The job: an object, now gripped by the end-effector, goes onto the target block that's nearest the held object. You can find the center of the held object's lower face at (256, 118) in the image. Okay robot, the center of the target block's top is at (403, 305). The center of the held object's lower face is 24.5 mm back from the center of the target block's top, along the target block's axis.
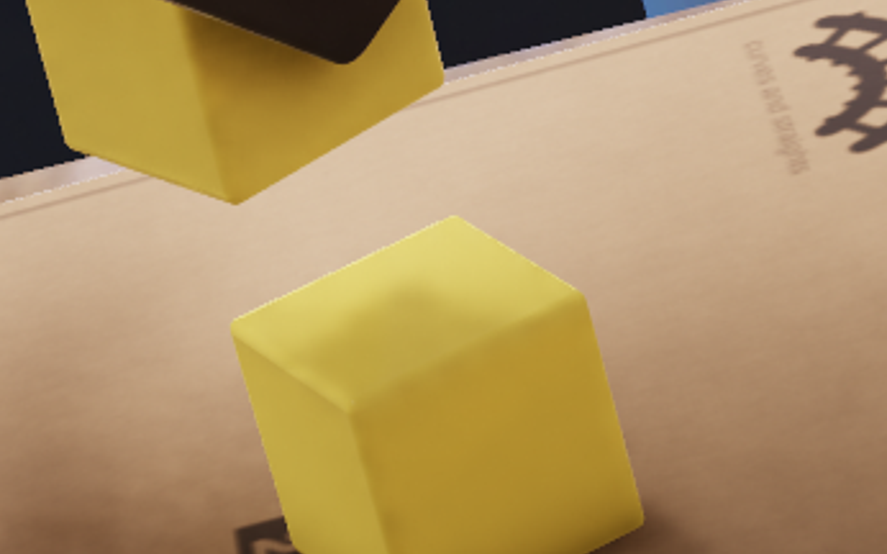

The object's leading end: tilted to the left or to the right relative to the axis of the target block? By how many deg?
Left, 1°

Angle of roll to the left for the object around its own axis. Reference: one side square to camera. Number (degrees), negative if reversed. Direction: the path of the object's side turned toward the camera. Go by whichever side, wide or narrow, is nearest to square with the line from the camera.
-33

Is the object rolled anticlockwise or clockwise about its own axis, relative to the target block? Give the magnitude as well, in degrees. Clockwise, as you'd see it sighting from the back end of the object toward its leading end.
Anticlockwise, 12°

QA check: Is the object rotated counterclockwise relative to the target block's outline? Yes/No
Yes

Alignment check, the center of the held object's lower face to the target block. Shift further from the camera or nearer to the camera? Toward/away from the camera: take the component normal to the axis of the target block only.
Further

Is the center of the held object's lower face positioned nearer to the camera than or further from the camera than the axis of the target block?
Nearer

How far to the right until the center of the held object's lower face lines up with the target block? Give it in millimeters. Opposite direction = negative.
8.2

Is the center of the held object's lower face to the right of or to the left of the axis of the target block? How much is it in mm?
Left, 8.2 mm
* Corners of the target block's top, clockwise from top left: (221, 320), (456, 208), (589, 290), (348, 407)
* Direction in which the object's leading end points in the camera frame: [0.23, 0.87, 0.44]
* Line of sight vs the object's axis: 65°
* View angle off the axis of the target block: 63°
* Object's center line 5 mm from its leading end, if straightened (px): (242, 69)
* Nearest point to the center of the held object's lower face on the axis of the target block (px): (338, 71)
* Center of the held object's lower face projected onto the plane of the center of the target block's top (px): (324, 353)
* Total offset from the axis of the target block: 9.6 mm
